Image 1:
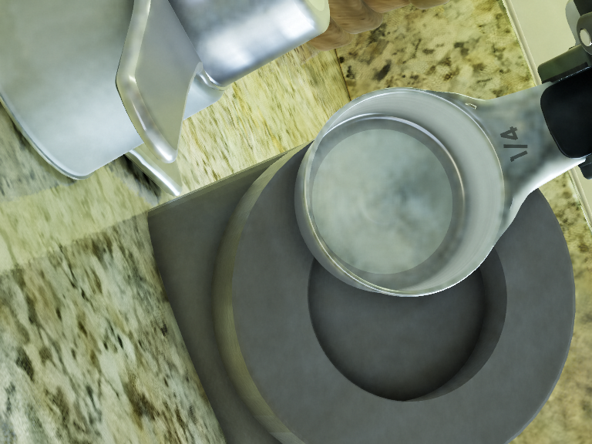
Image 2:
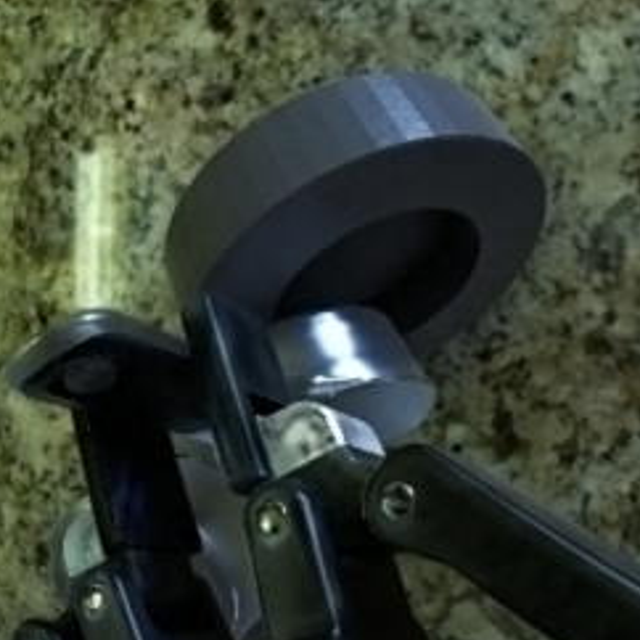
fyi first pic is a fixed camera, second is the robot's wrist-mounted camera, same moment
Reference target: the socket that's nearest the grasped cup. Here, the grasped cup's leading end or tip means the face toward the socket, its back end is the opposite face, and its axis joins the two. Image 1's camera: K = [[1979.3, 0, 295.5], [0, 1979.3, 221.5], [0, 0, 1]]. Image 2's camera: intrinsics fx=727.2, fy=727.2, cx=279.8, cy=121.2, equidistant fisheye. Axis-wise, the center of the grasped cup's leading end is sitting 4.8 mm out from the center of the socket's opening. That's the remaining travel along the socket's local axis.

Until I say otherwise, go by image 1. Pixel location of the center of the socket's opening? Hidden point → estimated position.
[408, 295]

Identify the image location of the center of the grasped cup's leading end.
[382, 201]

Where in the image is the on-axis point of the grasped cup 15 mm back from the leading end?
[396, 195]

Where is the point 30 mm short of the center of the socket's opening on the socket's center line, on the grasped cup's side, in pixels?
[444, 289]

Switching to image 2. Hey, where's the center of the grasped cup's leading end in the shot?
[299, 359]

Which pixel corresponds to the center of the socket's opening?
[380, 290]

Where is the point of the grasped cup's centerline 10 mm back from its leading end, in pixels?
[312, 389]

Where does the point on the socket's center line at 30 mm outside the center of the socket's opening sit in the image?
[429, 378]

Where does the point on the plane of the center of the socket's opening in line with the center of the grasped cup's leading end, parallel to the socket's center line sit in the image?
[293, 345]

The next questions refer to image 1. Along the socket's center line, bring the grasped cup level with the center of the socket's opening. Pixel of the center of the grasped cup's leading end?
[377, 203]

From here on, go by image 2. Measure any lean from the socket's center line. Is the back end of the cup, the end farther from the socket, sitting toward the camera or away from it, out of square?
Away from it

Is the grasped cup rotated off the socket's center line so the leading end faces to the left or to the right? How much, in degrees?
1 degree right

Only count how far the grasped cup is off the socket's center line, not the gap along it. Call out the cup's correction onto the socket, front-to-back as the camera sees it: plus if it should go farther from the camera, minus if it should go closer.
-6.4 mm

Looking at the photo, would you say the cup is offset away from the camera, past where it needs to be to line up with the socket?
Yes

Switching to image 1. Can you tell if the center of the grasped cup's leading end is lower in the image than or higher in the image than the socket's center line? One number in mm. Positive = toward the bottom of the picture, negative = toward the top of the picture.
-28.9
